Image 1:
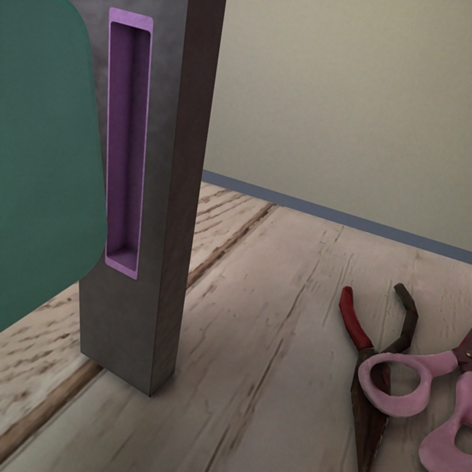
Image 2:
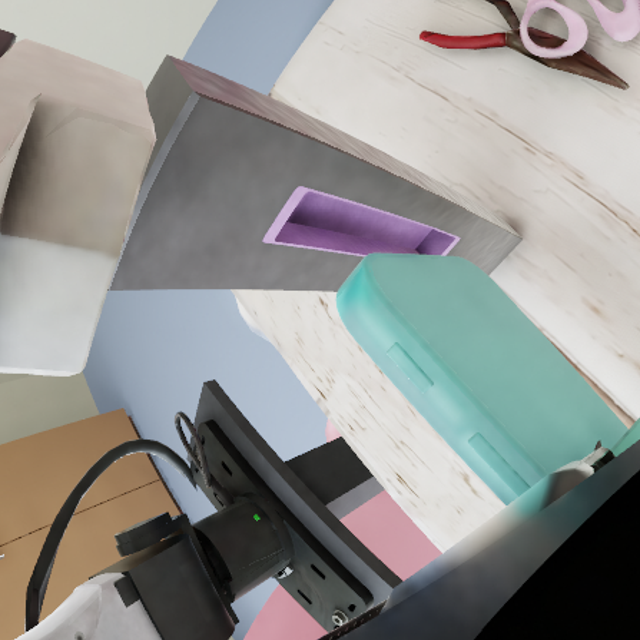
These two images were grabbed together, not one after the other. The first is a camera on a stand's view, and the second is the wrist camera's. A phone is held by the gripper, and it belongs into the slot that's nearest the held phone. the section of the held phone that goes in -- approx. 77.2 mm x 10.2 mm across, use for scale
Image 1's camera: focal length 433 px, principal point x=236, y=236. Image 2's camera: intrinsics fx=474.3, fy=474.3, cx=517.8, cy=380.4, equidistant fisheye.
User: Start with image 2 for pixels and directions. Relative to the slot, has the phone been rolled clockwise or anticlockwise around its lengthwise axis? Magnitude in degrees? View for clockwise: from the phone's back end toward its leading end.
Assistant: 0 degrees
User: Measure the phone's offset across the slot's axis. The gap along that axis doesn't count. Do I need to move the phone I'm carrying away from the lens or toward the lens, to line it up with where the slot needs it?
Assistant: I need to move it away from the lens.
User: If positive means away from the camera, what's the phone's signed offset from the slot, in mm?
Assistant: -13.0 mm
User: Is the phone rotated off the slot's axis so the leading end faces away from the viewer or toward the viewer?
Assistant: Toward
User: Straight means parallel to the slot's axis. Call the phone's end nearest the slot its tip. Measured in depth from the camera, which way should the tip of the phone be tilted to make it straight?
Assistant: Away from the camera
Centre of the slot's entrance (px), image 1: x=125, y=162
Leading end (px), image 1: x=88, y=143
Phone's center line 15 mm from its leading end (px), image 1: x=41, y=161
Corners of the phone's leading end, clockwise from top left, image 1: x=59, y=9, x=90, y=18, x=110, y=242, x=87, y=229
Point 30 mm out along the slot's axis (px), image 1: x=48, y=189
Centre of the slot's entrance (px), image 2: x=385, y=237
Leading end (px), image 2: x=413, y=267
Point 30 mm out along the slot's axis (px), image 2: x=449, y=306
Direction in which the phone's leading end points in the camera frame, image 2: [-0.68, -0.74, -0.03]
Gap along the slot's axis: 19.5 mm
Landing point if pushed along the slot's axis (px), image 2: x=369, y=220
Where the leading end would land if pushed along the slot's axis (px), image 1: x=136, y=129
